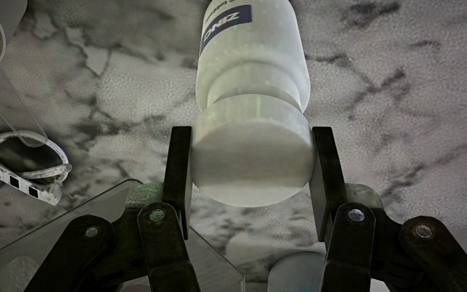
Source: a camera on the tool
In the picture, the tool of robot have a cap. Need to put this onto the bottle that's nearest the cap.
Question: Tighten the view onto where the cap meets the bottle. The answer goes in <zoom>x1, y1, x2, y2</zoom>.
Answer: <zoom>120, 30, 330, 240</zoom>
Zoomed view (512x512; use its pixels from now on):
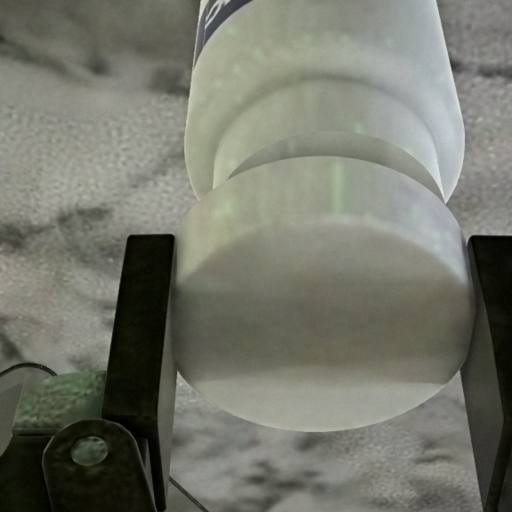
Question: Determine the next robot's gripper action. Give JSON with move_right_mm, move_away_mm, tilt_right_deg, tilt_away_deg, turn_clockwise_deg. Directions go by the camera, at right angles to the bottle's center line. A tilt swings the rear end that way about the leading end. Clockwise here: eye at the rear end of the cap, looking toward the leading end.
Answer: {"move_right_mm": 2.2, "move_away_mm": 5.9, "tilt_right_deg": 0, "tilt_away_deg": -4, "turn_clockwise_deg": 0}
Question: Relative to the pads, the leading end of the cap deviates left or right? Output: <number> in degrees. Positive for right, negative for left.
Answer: 0
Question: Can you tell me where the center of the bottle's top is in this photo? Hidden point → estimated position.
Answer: [328, 231]
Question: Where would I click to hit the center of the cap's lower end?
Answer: [317, 273]
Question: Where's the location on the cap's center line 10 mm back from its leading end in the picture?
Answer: [319, 318]
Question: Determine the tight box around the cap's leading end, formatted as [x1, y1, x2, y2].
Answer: [167, 154, 467, 373]
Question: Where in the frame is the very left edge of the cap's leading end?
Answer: [168, 281]
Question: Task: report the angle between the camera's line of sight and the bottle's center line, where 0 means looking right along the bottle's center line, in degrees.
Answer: 37
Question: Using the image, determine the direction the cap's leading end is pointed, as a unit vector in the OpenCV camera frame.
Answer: [-0.01, -0.69, 0.72]
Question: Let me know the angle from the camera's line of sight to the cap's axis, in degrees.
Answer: 43
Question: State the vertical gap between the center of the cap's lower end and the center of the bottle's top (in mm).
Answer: 18.5
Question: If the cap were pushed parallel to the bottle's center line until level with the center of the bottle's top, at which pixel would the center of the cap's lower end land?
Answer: [314, 204]
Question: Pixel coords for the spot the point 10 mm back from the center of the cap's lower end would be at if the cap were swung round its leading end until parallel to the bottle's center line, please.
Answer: [319, 315]
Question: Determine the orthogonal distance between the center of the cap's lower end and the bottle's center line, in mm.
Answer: 6.2
